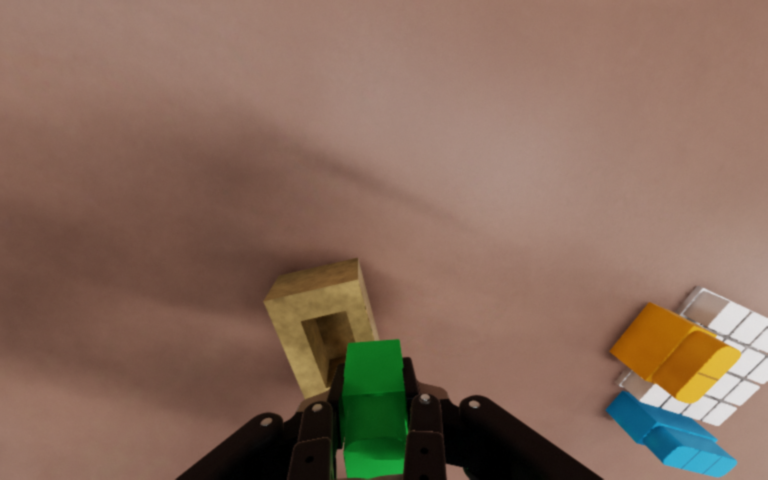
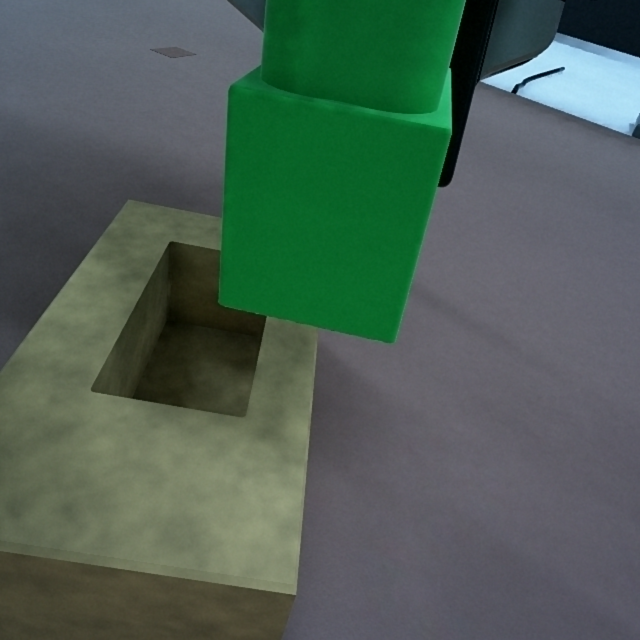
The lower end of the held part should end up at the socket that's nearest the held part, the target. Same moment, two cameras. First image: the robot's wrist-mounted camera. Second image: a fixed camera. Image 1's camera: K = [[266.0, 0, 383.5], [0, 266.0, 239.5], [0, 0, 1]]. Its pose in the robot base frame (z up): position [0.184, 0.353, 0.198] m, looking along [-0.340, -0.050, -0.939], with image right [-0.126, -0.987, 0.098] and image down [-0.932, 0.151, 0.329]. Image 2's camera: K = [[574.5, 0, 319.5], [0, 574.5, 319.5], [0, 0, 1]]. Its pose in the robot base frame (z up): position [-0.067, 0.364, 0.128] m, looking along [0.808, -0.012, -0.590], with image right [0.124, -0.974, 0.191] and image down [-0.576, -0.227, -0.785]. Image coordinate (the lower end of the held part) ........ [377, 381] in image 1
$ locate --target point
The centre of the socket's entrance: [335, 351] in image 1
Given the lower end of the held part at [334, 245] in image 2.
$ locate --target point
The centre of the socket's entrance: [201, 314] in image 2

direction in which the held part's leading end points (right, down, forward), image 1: [-0.04, -0.31, 0.95]
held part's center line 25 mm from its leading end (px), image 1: [378, 418]
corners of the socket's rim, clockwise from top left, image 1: [300, 321], [345, 310], [366, 378], [325, 388]
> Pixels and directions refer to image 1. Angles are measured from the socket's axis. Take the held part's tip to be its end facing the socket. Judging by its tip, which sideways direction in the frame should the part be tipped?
Left
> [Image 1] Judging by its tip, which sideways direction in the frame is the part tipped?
Right
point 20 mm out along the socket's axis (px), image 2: [207, 245]
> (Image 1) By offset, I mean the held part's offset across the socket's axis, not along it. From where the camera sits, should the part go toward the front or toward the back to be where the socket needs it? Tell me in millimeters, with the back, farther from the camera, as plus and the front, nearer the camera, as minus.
+1 mm
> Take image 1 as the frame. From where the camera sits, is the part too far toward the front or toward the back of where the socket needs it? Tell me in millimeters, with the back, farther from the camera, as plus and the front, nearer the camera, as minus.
-1 mm
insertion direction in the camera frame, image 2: [-0.19, 0.78, 0.59]
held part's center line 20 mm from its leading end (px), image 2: [350, 155]
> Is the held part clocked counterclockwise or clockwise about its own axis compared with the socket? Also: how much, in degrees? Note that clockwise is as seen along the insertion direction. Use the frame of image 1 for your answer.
8° clockwise
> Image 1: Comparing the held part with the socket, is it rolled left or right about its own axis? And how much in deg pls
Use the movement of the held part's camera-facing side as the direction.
8° right
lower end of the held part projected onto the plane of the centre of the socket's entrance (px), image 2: [310, 348]
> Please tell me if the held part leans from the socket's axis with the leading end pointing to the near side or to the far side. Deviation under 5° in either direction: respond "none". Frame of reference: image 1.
none
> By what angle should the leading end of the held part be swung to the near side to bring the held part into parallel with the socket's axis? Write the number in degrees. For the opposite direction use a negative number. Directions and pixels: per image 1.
+1
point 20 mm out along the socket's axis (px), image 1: [333, 373]
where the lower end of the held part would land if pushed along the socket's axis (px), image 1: [374, 348]
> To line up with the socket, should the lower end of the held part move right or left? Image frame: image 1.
left
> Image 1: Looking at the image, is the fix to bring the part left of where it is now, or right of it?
The fix is to bring it left.
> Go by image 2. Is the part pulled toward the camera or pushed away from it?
pulled
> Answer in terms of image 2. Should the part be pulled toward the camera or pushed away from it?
pushed
